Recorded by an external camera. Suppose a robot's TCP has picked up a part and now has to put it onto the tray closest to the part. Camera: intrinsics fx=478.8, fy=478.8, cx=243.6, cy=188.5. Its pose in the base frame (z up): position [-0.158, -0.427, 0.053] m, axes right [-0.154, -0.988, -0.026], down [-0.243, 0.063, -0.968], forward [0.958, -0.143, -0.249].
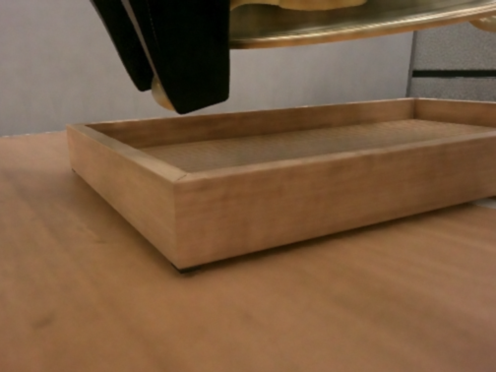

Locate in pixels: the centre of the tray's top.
(354, 118)

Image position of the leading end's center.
(357, 66)

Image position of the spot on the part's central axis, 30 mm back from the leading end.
(354, 3)

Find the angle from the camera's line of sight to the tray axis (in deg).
84°

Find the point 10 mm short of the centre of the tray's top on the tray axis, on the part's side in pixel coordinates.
(355, 98)

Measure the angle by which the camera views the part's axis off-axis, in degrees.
80°

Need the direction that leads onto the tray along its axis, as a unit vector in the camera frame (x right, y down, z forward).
[0.03, 0.97, 0.25]

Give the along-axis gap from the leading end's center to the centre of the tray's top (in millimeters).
26 mm

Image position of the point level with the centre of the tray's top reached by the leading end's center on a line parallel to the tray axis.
(355, 117)

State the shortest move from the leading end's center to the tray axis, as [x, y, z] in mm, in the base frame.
[-1.8, 1.1, 0.0]

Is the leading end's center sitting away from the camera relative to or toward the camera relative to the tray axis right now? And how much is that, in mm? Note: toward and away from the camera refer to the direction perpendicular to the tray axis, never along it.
Unclear from this view: somewhere between 6 mm toward and 14 mm away. I'd look again from closer, or from another side.

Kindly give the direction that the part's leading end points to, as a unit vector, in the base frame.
[0.13, -0.14, -0.98]

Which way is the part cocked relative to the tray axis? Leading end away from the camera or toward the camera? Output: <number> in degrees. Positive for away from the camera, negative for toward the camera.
10

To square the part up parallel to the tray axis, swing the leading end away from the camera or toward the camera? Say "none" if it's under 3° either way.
Toward

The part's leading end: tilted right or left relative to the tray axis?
Right

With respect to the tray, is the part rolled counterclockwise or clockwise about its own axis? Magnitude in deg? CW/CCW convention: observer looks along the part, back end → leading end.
Clockwise, 8°

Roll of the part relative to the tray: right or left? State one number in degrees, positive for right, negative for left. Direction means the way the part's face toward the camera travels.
-8
